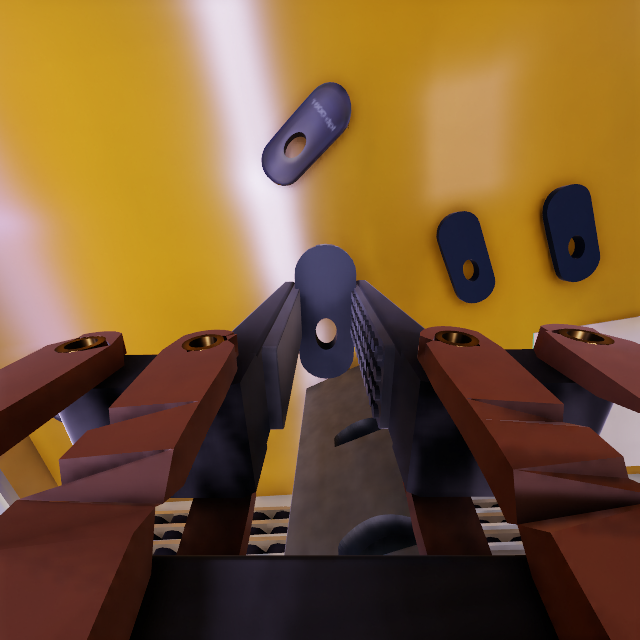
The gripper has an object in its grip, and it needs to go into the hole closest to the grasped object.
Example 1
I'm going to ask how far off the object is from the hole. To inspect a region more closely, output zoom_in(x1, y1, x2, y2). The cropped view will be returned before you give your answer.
zoom_in(130, 150, 490, 510)
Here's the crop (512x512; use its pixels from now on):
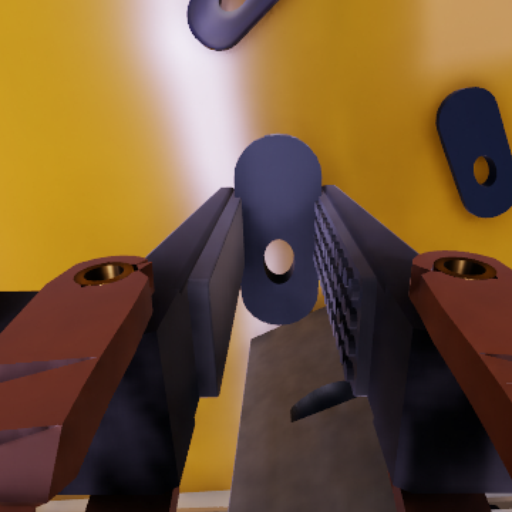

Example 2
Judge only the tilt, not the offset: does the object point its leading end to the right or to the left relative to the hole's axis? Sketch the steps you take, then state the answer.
Leading end at (279, 320)
50 mm back along its center line: (277, 160)
If it were straight, that would be at (198, 180)
The difference has a component of 76.1 px to the right
At about 3.63 px/mm, that's 76.1 / 3.63 = 21.0 mm
Its tail end leans asin(21.0 / 50) = 25° that way, so its leading end points to the left
Answer: Left

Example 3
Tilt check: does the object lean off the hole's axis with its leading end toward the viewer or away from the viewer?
Away

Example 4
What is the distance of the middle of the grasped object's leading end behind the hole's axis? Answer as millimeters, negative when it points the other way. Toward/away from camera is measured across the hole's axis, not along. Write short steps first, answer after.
Leading end at (279, 320), hole at (325, 396)
Gap along the axis ≈ 35.7 mm
Pushed straight in, it lands at (327, 400)
Its miss has a component of 4.4 px toward the viewer
Scale that way ≈ 2.04 px/mm
Offset = 4.4 / 2.04 = 2.2 mm
Answer: -2.2

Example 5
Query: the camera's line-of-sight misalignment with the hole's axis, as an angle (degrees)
50°

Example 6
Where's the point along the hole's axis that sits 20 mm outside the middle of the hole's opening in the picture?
(300, 353)

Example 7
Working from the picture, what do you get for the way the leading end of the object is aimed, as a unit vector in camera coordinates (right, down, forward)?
[0.02, 0.93, 0.36]

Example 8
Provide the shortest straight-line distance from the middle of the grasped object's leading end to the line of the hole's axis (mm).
2.2 mm
